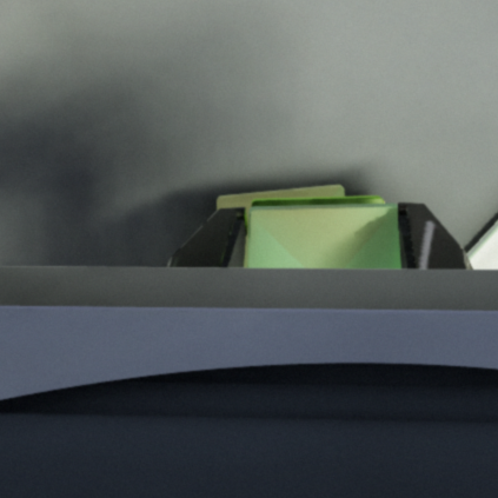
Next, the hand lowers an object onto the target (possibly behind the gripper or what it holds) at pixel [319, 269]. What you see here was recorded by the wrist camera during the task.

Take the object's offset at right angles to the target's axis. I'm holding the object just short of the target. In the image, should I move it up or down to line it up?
down
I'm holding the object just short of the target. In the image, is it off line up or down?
up
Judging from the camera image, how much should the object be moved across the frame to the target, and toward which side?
0.7 mm toward the right
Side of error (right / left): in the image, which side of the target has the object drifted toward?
Left
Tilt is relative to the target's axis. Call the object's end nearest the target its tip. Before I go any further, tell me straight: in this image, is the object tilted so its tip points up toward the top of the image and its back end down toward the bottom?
Yes
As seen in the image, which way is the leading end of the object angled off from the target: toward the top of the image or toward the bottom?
top
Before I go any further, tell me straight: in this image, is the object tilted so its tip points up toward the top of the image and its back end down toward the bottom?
Yes
